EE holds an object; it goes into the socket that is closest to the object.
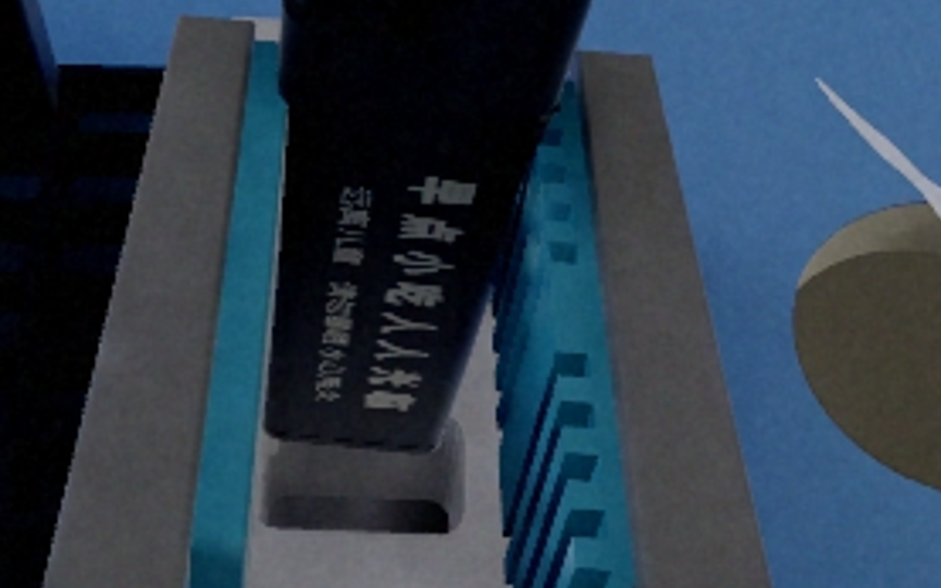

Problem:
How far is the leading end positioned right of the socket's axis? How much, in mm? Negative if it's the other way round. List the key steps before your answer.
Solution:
Leading end at [352, 405], socket at [359, 470]
Gap along the axis ≈ 11.6 mm
Pushed straight in, it lands at [351, 448]
Its miss has a component of 7.6 px left
Scale that way ≈ 8.53 px/mm
Offset = 7.6 / 8.53 = 0.9 mm
So: -0.9

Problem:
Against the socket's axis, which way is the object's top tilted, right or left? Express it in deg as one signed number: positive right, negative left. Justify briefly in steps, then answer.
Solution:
Leading end at [352, 405]
50 mm back along its center line: [401, 146]
If it were straight, that would be at [355, 131]
The difference has a component of 46.7 px right
At about 12.55 px/mm, that's 46.7 / 12.55 = 3.7 mm
Its top leans asin(3.7 / 50) = 4° that way, so its leading end points left
So: 4

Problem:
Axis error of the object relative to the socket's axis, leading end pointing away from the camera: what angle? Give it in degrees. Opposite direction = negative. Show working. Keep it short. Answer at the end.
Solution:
If it were straight, the object would be seen about 26° from end-on
It's seen about 25° from end-on
Its top leans 26 - 25 = 1° towards the camera, so its leading end points away from the camera
So: 1

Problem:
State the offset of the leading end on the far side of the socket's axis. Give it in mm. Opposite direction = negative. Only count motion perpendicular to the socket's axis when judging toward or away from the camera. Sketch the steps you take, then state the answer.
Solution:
Leading end at [352, 405], socket at [359, 470]
Gap along the axis ≈ 11.6 mm
Pushed straight in, it lands at [351, 448]
Its miss has a component of 21.0 px away from the camera
Scale that way ≈ 7.82 px/mm
Offset = 21.0 / 7.82 = 2.7 mm
So: 2.7

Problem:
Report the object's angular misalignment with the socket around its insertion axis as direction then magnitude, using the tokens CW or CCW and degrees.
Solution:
CW 2

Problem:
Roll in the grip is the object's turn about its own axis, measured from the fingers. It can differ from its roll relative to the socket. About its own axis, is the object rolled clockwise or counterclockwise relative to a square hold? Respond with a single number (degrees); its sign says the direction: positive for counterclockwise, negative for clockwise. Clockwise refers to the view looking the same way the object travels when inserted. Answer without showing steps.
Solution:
-1

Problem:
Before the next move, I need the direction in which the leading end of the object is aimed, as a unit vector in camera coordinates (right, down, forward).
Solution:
[-0.05, 0.44, 0.89]

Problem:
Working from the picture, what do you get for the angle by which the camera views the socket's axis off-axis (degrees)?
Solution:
23
